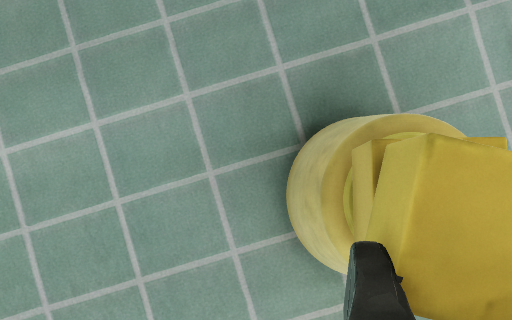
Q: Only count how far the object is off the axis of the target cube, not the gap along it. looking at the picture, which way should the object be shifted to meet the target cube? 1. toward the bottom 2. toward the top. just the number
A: 2

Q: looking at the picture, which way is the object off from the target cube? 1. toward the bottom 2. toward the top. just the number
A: 1

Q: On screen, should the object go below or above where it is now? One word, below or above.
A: above

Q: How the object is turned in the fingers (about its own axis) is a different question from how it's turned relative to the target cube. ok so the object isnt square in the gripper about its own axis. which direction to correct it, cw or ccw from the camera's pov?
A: ccw

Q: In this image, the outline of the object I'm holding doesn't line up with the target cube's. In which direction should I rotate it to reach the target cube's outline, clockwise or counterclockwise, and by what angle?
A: Counterclockwise, 14.2°.

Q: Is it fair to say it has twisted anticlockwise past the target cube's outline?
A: No
